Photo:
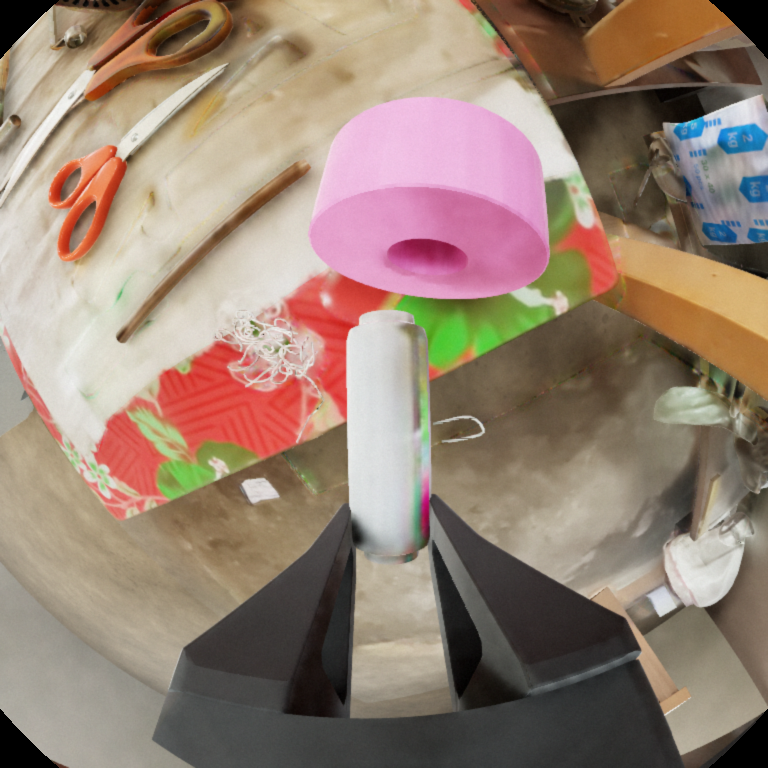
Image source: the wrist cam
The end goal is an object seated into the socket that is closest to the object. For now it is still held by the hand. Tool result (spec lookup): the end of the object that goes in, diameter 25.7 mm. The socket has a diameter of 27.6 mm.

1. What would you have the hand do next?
Swing the object's tail end 8 deg left, pivoting on its leading end. Move the object 11 mm right. Then push it straight in.
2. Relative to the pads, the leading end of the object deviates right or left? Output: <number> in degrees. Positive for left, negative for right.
-1
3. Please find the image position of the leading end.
(386, 318)
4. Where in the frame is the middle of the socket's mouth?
(427, 258)
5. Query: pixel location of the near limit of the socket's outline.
(431, 239)
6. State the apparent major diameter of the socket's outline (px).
82 px
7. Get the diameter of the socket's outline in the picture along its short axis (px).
35 px
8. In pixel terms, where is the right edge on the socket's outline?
(467, 264)
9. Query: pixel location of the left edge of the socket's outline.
(386, 253)
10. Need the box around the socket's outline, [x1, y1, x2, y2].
[387, 238, 468, 274]
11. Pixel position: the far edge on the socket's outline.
(424, 274)
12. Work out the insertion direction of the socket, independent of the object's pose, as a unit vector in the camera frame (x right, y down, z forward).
[0.13, -0.99, 0.08]
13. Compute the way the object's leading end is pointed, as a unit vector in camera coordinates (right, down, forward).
[-0.02, -1.00, 0.10]
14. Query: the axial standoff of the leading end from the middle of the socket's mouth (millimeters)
23 mm
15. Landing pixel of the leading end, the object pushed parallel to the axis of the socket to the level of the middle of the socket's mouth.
(394, 255)
